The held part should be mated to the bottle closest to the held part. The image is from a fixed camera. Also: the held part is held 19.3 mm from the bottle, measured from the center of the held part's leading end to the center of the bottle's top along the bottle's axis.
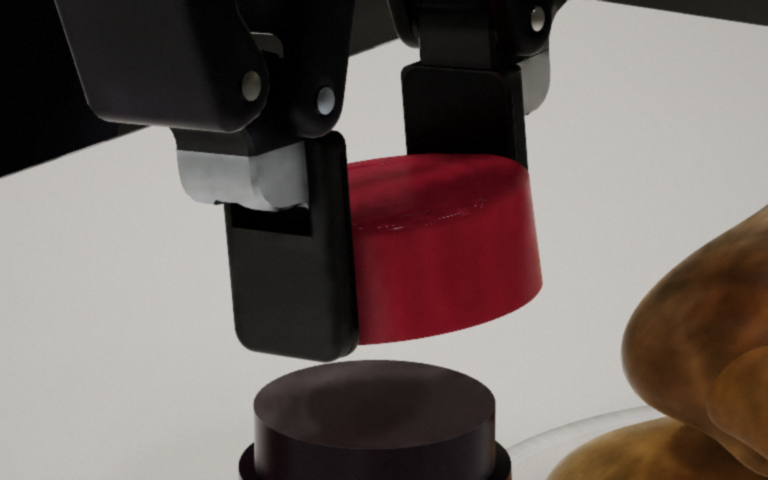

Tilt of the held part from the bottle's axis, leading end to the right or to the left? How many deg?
7° right
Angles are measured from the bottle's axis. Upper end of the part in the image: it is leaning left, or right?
left
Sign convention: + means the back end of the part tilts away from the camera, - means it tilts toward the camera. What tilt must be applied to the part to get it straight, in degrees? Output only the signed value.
-5
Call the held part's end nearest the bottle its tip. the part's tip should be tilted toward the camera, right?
no
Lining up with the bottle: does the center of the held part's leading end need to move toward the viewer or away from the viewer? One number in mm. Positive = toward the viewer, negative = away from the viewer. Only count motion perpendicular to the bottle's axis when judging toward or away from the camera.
-3
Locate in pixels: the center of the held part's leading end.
(398, 302)
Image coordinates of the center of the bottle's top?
(374, 402)
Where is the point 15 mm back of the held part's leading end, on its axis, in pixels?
(386, 217)
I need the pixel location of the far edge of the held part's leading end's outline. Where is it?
(399, 266)
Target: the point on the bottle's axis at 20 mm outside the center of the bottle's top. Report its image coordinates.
(373, 293)
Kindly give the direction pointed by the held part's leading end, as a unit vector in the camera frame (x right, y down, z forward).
[0.13, 0.96, 0.24]
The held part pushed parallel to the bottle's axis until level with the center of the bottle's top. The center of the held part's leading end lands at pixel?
(399, 408)
